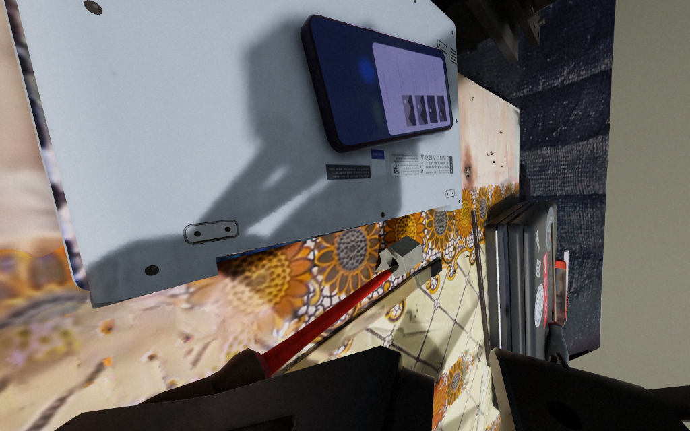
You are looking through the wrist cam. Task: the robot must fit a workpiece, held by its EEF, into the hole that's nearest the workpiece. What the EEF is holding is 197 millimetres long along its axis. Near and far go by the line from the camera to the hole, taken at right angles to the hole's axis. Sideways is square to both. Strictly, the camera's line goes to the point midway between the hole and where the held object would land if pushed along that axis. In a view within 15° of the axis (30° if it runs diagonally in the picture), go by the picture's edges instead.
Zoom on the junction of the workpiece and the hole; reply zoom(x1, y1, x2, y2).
zoom(350, 220, 450, 320)
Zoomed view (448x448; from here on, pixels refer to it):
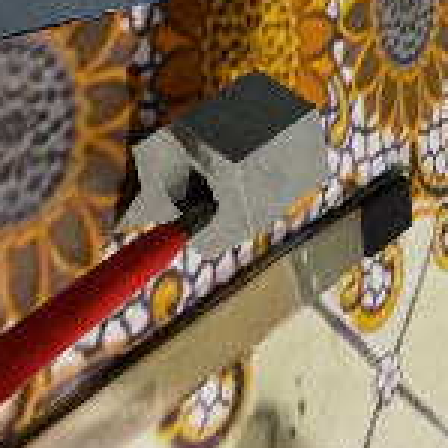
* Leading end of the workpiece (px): (218, 202)
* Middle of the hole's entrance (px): (188, 191)
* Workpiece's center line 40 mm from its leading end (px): (74, 304)
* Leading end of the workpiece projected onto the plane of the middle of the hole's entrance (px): (233, 191)
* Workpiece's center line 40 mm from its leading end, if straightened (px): (54, 324)
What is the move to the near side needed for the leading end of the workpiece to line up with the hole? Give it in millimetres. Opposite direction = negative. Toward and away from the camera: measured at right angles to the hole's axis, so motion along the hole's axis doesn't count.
-9.6
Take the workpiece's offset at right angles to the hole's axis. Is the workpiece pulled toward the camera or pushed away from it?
pulled
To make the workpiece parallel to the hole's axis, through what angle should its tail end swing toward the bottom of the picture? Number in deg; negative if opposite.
+1
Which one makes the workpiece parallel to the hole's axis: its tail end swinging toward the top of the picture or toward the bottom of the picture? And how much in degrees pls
Down, 1°
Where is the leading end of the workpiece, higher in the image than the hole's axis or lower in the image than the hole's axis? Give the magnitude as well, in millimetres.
Lower, 4.5 mm
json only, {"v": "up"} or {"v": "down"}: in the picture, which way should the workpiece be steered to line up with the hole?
{"v": "up"}
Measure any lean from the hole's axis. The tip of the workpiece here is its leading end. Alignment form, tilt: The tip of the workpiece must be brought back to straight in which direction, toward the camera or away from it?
The tip must be brought back 10° toward the camera.
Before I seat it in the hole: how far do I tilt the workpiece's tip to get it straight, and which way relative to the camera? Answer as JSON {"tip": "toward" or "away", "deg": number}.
{"tip": "toward", "deg": 10}
